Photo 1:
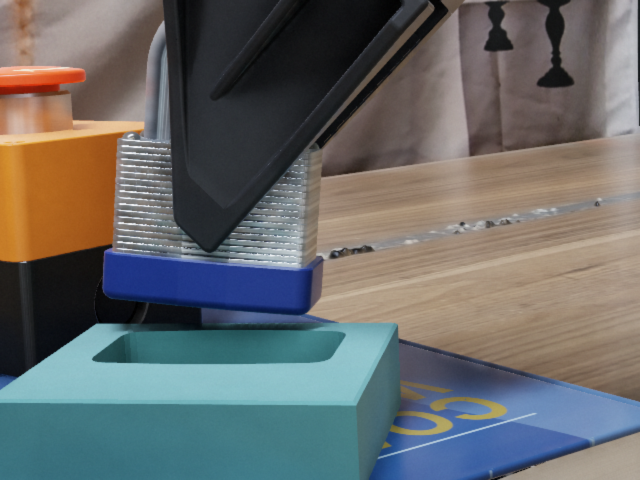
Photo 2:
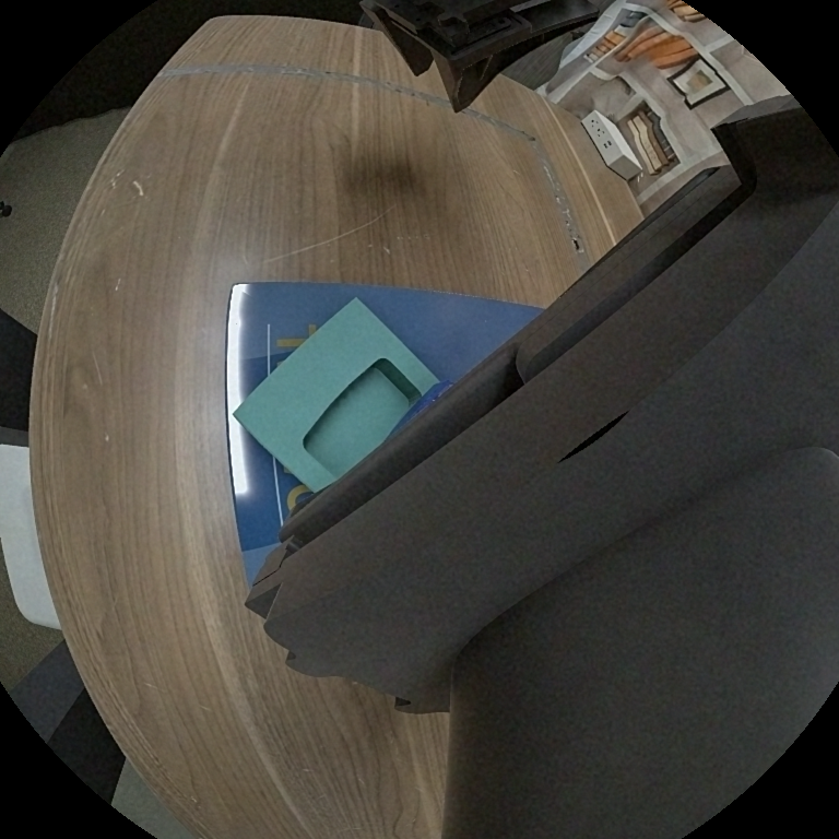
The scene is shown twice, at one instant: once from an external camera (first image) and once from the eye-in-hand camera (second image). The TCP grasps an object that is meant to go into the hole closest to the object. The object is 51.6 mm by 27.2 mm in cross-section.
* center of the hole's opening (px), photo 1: (221, 346)
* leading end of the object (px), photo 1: (213, 300)
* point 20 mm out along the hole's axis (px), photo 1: (215, 261)
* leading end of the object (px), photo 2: (420, 441)
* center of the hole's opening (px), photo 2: (365, 418)
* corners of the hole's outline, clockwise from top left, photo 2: (381, 352), (427, 398), (350, 490), (295, 441)
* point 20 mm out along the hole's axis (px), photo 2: (379, 411)
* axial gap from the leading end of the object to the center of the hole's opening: 5 mm
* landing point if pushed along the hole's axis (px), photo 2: (415, 442)
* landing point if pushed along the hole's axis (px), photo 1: (214, 321)

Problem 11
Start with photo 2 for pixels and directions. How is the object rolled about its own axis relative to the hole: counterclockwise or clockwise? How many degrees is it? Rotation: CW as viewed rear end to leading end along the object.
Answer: counterclockwise, 2°

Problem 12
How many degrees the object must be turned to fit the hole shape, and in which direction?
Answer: 2° clockwise

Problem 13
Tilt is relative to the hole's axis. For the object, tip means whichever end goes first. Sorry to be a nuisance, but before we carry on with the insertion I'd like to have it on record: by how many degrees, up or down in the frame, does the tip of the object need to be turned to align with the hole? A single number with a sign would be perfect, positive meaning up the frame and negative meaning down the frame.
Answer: -6°

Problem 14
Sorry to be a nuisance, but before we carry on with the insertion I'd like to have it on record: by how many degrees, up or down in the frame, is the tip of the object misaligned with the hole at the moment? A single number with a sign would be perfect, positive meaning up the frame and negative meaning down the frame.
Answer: +6°

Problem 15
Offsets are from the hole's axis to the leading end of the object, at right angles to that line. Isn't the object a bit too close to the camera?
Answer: No

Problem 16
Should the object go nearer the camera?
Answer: Yes

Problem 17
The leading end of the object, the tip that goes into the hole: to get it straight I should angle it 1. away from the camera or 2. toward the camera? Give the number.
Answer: 2

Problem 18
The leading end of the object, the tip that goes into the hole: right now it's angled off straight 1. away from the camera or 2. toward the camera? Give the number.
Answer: 1

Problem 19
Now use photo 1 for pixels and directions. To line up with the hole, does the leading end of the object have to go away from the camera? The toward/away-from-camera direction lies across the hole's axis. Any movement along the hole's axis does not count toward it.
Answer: no

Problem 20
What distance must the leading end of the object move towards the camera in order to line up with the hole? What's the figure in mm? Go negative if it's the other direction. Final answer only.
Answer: 25
